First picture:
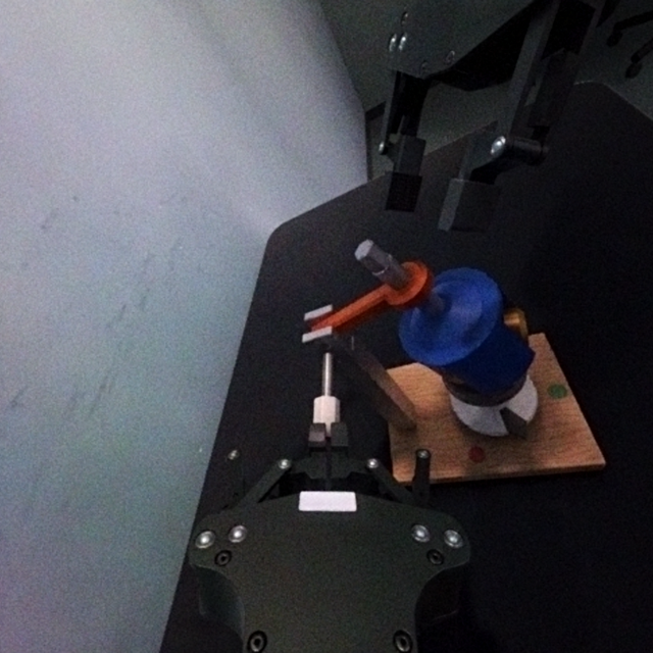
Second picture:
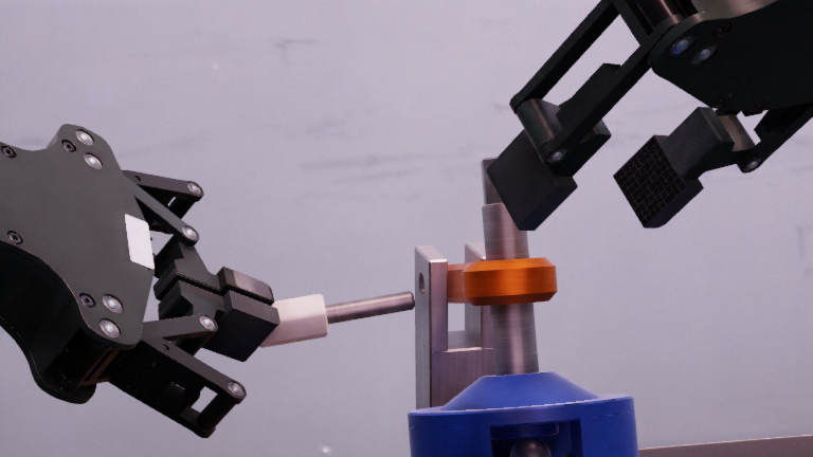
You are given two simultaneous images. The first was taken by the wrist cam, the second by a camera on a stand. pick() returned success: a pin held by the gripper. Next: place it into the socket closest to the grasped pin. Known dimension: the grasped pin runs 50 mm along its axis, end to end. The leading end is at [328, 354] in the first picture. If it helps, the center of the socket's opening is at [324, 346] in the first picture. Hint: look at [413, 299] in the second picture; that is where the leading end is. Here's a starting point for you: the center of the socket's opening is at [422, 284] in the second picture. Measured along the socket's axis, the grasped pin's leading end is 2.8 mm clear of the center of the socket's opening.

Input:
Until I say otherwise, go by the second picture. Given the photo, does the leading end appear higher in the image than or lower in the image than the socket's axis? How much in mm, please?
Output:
lower, 5 mm
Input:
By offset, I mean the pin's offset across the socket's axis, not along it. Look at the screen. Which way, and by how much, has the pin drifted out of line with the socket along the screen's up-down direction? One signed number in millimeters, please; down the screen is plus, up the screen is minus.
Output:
+5 mm
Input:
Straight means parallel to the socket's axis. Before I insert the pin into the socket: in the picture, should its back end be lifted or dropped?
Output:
Lifted
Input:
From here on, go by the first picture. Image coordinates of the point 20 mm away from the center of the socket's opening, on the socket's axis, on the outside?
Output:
[323, 375]
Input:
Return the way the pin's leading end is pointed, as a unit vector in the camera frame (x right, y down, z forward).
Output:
[0.03, -0.87, 0.49]
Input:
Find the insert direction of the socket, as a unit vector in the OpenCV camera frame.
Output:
[0.03, -0.80, 0.60]
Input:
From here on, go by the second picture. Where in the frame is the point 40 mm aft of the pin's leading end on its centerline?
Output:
[287, 321]
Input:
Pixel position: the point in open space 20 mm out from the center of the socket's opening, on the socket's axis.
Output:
[359, 288]
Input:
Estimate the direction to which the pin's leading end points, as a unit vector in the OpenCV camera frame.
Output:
[0.98, -0.16, 0.12]
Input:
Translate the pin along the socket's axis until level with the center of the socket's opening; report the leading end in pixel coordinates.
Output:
[422, 299]
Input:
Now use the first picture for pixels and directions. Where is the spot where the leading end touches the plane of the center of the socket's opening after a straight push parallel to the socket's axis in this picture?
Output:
[328, 350]
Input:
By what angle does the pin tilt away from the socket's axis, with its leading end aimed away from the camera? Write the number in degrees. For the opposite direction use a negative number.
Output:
-8
